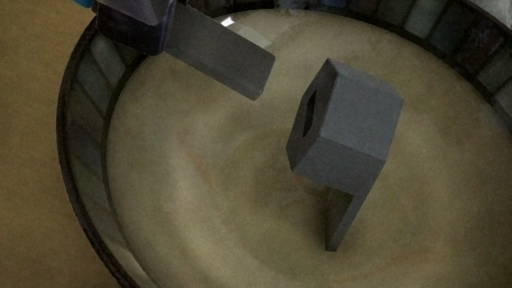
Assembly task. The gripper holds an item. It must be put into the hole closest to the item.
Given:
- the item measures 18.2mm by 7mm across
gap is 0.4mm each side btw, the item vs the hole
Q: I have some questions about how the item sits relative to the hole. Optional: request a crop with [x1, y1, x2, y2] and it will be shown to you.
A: [80, 0, 360, 280]
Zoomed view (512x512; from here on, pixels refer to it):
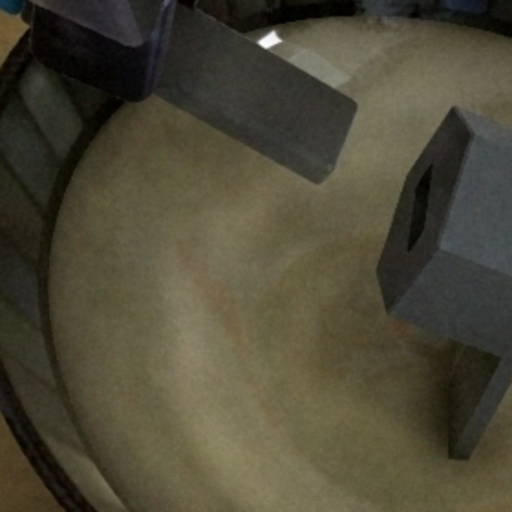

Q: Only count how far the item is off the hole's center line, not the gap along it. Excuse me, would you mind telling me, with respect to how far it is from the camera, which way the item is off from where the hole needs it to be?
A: Too near the camera

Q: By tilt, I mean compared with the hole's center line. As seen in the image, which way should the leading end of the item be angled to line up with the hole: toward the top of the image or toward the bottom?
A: top

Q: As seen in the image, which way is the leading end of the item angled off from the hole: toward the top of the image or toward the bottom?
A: bottom
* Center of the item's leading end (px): [341, 145]
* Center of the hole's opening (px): [420, 207]
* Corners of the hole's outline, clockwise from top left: [433, 160], [423, 231], [406, 255], [416, 185]
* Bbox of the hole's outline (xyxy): [406, 160, 433, 255]
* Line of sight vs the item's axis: 80.2 degrees
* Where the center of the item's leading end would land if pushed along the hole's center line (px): [436, 183]
